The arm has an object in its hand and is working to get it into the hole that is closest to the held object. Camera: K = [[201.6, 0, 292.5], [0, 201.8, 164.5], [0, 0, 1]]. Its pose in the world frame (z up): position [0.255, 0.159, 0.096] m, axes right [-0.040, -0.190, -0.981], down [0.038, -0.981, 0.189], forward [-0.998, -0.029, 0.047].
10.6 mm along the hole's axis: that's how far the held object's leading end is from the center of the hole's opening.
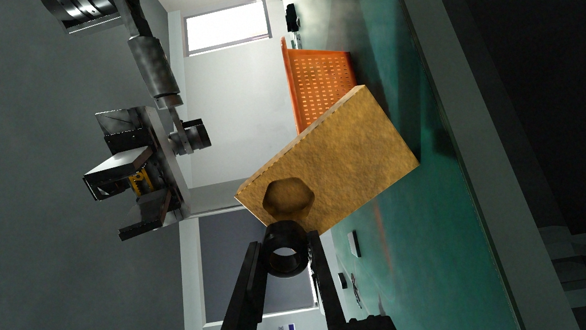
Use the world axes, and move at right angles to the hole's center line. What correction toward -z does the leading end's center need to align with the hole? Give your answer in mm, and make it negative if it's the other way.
9

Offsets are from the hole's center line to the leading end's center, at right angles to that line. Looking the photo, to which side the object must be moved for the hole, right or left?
Right

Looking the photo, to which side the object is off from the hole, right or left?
Left

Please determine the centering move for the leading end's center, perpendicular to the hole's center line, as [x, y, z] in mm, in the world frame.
[9.1, 29.0, -9.1]

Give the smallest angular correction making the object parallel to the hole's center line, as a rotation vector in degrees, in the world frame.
[0, -1, -4]

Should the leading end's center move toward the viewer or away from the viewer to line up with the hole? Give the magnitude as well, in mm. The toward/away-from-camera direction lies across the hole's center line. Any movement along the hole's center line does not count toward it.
toward, 32 mm

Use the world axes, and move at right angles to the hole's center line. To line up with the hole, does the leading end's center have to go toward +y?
yes
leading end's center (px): [285, 239]
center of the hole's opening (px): [288, 200]
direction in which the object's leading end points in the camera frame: [-0.02, -0.27, 0.96]
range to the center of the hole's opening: 17.7 cm
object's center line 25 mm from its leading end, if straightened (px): [284, 261]
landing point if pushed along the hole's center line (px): [285, 231]
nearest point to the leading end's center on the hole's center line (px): [288, 207]
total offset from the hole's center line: 32 mm
